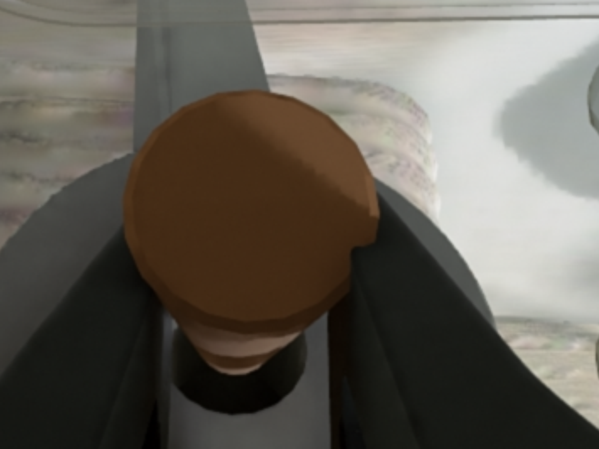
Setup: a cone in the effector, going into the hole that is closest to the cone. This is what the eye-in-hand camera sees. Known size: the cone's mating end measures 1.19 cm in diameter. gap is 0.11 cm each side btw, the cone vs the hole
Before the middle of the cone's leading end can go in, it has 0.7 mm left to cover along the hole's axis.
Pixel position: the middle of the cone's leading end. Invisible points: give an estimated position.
[234, 337]

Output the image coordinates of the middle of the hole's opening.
[234, 346]

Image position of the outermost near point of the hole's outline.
[227, 414]

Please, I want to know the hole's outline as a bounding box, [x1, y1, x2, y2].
[161, 283, 307, 414]

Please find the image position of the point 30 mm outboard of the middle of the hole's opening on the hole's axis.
[251, 158]

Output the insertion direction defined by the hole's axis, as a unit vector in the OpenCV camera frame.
[-0.03, 0.65, 0.76]

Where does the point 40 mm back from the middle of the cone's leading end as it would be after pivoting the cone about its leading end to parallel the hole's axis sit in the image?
[260, 60]

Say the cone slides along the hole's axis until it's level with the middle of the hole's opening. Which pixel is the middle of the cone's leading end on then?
[234, 340]

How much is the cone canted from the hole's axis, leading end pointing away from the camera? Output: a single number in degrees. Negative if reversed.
16.7

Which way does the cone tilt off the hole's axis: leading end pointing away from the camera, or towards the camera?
Away

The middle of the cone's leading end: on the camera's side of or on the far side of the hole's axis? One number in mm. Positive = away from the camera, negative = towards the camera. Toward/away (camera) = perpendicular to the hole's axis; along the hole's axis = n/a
0.6

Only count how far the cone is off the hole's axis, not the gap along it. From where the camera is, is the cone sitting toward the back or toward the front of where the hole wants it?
back

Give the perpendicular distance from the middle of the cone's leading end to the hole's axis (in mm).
0.6 mm
